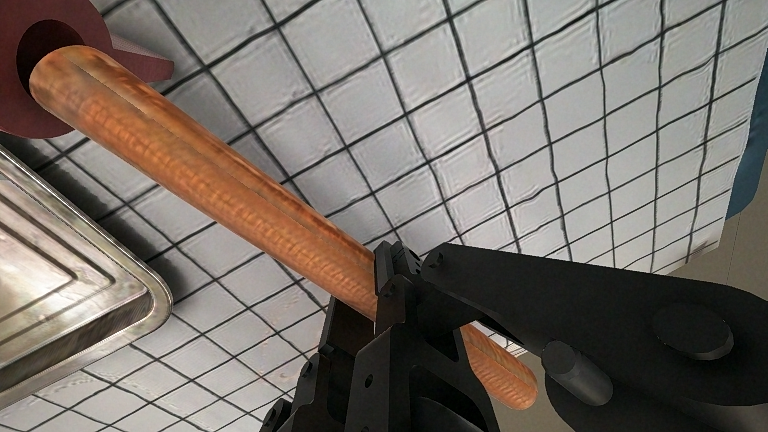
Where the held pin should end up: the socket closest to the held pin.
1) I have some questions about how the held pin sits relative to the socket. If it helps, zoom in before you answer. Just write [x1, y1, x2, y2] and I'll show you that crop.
[0, 0, 410, 410]
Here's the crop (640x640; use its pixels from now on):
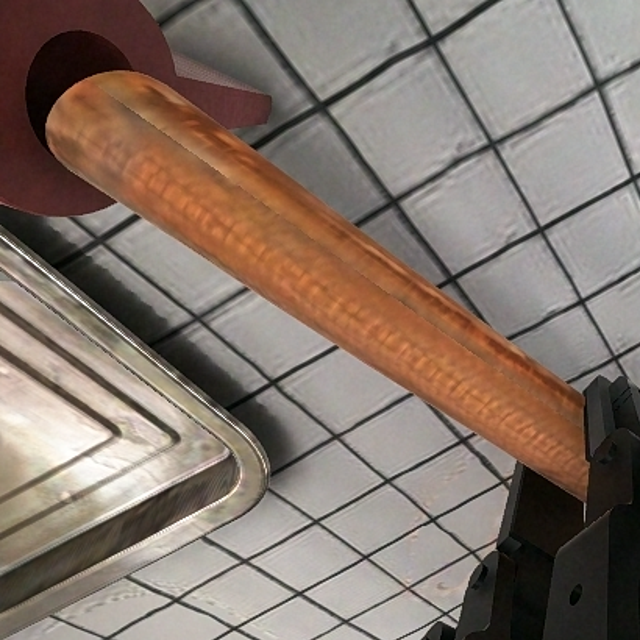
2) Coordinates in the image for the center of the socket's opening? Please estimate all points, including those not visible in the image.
[90, 105]
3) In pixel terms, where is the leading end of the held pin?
[111, 121]
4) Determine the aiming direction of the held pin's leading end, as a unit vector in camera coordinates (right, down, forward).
[-0.74, -0.60, -0.31]
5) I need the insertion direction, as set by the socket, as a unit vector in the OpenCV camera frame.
[-0.87, -0.34, -0.36]
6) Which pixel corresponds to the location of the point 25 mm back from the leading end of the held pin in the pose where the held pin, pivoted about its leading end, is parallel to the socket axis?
[256, 180]
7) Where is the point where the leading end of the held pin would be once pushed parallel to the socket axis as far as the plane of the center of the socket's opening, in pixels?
[71, 105]
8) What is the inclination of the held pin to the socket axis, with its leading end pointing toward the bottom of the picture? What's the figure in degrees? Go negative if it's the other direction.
-17
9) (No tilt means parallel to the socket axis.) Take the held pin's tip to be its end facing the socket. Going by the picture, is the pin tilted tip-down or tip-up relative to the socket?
tip-up
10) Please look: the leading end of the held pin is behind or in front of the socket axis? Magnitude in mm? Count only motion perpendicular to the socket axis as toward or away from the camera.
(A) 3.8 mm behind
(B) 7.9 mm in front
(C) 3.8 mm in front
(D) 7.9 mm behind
C
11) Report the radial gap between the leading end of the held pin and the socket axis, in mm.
4.1
